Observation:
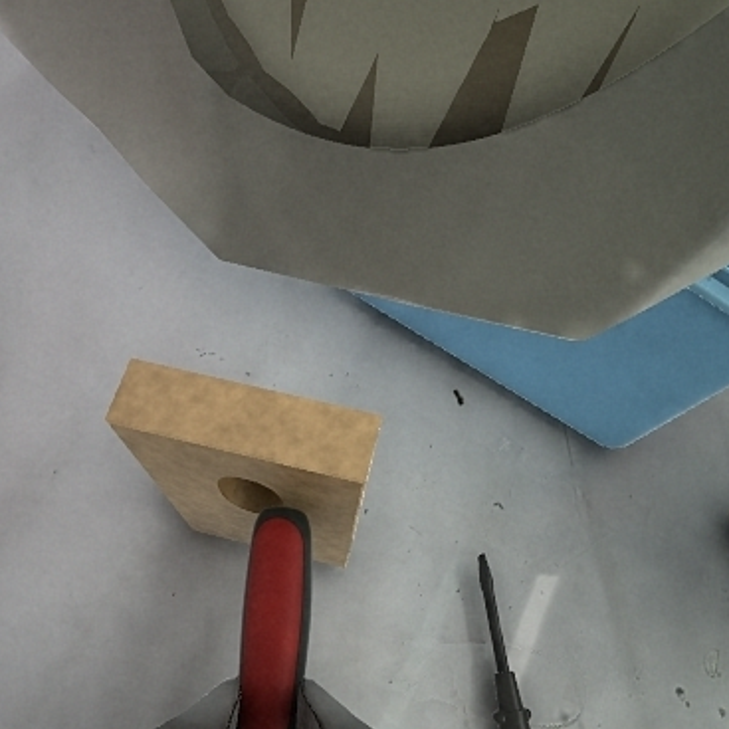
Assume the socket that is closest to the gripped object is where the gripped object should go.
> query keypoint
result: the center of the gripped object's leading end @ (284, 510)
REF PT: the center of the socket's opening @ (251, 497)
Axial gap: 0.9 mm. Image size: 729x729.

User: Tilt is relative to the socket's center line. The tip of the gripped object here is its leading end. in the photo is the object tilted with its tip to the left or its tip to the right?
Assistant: left
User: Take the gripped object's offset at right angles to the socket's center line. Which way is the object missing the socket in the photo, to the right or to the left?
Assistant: It's missing it to the right.
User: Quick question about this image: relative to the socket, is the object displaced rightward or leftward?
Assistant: It's displaced rightward.
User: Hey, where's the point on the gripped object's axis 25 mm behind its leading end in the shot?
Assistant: (276, 596)
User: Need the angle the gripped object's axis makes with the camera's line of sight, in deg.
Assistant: 66.3 deg
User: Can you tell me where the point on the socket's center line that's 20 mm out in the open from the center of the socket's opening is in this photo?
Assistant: (230, 562)
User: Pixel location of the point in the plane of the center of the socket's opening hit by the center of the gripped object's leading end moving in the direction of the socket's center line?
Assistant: (285, 507)
